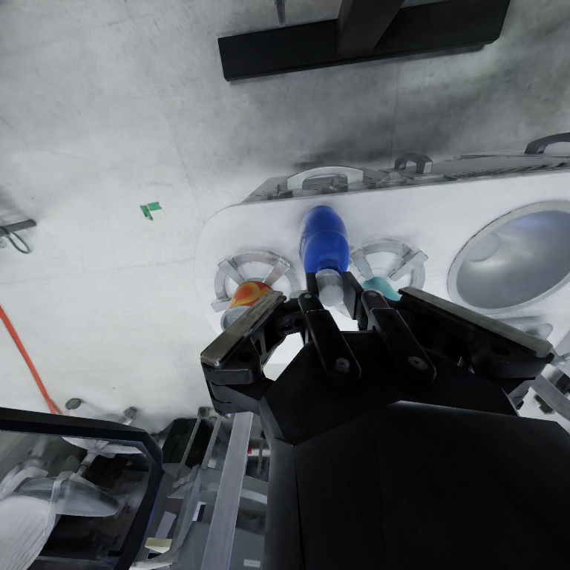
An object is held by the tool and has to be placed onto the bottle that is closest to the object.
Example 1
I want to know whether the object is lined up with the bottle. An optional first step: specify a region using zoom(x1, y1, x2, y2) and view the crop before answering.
zoom(280, 240, 380, 340)
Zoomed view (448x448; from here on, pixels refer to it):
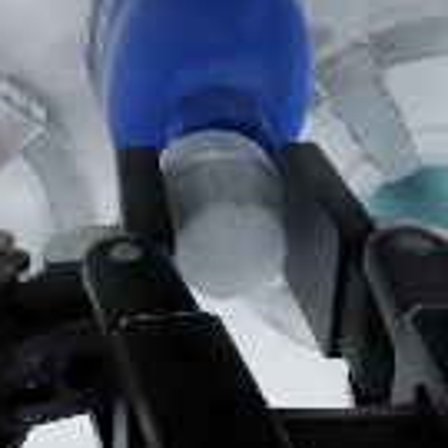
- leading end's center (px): (209, 190)
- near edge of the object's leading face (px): (195, 131)
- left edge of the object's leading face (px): (144, 206)
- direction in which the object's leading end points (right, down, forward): [0.03, -0.44, 0.90]
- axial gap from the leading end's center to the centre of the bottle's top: 3.0 mm
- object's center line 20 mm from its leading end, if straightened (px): (221, 251)
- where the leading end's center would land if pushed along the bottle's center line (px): (207, 182)

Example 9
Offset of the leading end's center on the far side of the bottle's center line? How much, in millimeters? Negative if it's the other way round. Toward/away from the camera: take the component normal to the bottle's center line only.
4.6

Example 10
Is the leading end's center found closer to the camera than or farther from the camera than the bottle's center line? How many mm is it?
farther, 4.6 mm

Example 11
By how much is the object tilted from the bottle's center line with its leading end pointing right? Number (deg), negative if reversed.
-3

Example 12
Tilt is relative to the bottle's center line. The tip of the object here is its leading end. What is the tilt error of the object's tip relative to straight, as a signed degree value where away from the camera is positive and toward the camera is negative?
+5°

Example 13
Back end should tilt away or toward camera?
away

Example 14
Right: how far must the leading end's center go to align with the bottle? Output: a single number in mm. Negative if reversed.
3.7
